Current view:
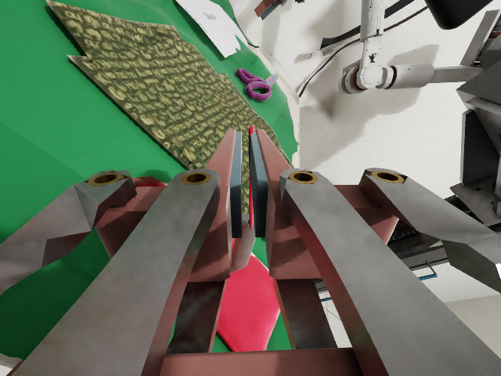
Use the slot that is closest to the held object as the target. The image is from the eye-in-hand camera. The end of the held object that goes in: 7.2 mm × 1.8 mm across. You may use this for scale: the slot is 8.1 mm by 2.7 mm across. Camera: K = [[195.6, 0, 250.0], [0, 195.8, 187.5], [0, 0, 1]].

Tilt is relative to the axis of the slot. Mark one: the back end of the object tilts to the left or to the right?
left
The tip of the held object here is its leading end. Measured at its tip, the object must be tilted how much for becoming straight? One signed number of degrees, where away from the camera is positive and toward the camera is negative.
+4°
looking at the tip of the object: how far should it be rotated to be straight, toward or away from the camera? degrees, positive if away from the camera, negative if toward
+4°
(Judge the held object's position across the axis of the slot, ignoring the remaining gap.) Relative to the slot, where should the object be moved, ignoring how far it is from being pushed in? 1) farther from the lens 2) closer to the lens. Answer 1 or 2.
1
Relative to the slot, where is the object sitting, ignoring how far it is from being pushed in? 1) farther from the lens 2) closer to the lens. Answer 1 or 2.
2
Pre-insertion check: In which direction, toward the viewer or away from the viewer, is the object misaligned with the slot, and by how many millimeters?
Toward the viewer, 7.9 mm
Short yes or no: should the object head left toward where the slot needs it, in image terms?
Yes
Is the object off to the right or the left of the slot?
It's off to the right.
